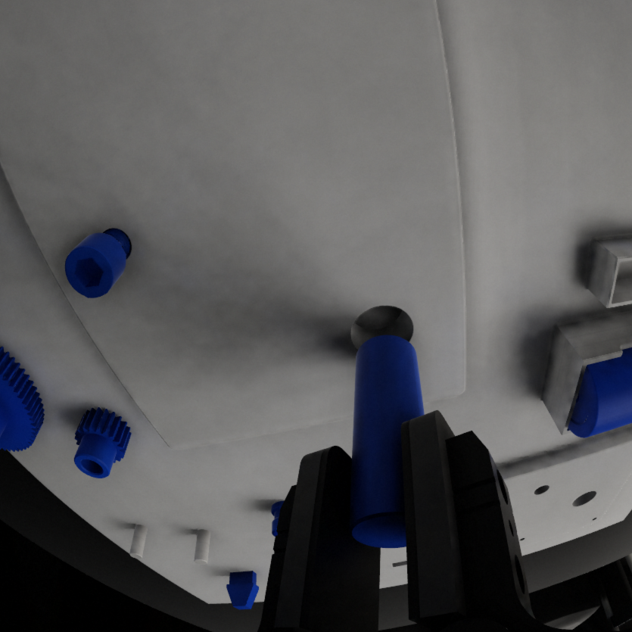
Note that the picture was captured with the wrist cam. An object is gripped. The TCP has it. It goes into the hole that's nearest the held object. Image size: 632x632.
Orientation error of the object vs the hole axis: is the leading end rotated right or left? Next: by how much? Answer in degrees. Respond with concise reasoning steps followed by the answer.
Leading end at [386, 357]
30 mm back along its center line: [390, 451]
If it were straight, that would be at [408, 447]
The difference has a component of 18.1 px left
At about 4.74 px/mm, that's 18.1 / 4.74 = 3.8 mm
Its tail end leans asin(3.8 / 30) = 7° that way, so its leading end points right
Answer: right, 7°

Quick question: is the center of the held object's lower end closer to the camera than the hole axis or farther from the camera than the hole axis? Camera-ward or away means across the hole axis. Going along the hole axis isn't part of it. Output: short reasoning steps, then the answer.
Leading end at [386, 357], hole at [382, 332]
Gap along the axis ≈ 5.8 mm
Pushed straight in, it lands at [383, 344]
Its miss has a component of 11.9 px farther from the camera
Scale that way ≈ 2.91 px/mm
Offset = 11.9 / 2.91 = 4.1 mm
Answer: farther
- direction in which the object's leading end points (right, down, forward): [0.02, -0.69, 0.73]
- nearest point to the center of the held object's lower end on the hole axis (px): [385, 345]
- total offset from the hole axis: 4.1 mm
